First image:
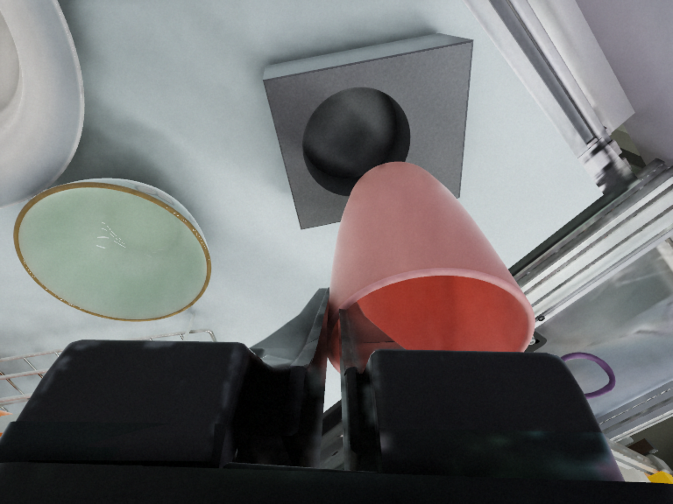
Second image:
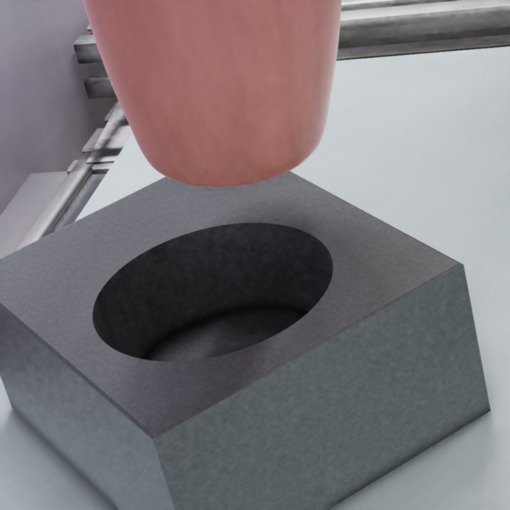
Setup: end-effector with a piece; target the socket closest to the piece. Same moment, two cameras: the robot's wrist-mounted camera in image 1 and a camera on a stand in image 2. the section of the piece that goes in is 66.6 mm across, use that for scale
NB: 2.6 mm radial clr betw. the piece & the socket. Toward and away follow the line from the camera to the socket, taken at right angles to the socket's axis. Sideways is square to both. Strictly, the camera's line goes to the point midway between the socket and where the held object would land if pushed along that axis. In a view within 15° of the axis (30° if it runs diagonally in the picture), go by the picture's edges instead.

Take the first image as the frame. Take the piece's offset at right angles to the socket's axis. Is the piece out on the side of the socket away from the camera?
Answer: Yes

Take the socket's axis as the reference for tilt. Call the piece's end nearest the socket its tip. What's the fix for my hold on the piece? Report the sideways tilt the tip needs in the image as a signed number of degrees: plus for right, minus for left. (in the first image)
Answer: -9°

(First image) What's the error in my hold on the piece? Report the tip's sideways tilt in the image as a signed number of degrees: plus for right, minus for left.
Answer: 9°

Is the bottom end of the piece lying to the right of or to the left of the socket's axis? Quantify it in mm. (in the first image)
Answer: Right, 2.9 mm

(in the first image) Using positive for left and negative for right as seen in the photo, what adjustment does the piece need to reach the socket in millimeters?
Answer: +2.9 mm

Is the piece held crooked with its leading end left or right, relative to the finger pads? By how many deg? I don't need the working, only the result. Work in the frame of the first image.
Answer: 0°
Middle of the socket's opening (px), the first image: [357, 147]
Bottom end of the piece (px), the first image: [393, 201]
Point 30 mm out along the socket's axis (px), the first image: [366, 164]
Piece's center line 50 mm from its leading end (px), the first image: [404, 252]
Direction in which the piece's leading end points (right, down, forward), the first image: [0.01, -0.64, 0.77]
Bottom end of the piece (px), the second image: [233, 137]
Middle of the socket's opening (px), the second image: [212, 288]
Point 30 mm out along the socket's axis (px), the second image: [187, 200]
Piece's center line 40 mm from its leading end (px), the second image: [217, 18]
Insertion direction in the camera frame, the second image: [0.22, 0.84, 0.50]
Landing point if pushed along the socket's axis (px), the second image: [258, 235]
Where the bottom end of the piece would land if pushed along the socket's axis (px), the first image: [379, 178]

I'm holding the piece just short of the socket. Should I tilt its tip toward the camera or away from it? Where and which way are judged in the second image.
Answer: Toward the camera.

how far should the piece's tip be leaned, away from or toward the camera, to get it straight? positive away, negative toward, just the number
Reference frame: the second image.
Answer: -8°
